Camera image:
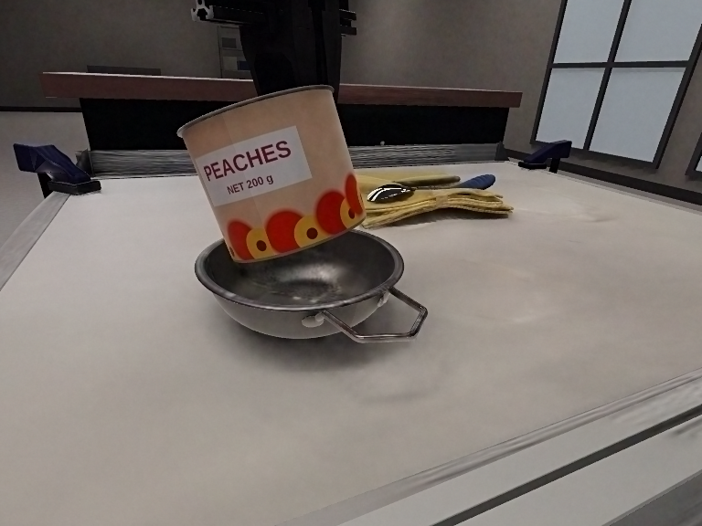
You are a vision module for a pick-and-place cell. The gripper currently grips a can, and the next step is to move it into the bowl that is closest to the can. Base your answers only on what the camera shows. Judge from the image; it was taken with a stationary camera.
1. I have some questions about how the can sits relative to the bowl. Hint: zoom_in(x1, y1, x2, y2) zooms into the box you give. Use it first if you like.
zoom_in(90, 30, 430, 370)
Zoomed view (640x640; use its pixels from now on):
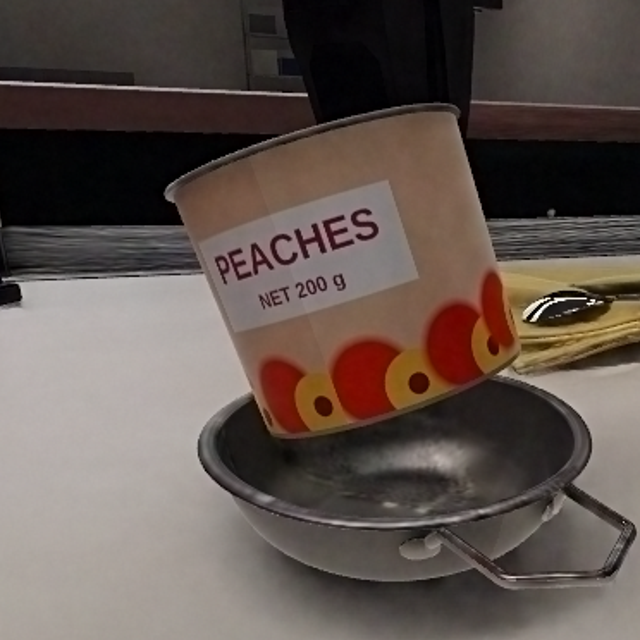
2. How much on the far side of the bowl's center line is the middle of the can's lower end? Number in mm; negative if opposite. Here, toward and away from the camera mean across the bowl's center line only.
-7
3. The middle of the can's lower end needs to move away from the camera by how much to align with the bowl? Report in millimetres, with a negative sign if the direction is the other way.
7
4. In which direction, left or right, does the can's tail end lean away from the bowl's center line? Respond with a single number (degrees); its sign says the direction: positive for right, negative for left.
-18
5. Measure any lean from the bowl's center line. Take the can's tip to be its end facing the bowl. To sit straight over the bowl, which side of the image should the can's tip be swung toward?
Left
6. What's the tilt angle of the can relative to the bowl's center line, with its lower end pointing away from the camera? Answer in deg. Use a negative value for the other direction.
-10
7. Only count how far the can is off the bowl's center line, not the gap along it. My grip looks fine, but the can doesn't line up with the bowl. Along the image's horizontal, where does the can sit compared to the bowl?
To the left of it.
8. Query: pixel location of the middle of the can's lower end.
(397, 386)
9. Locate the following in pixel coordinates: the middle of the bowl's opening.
(401, 425)
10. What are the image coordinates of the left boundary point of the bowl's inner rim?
(218, 426)
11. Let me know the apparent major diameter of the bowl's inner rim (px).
356 px
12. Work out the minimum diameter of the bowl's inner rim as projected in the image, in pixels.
148 px
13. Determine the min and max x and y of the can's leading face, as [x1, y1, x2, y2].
[269, 343, 522, 439]
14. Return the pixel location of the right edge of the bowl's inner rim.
(573, 423)
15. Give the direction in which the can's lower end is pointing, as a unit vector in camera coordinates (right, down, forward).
[0.29, 0.92, 0.28]
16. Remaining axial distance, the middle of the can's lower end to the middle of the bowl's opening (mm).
13 mm
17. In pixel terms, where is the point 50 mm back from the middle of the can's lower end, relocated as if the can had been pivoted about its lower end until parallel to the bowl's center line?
(394, 169)
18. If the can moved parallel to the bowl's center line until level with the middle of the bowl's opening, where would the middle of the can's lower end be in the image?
(397, 436)
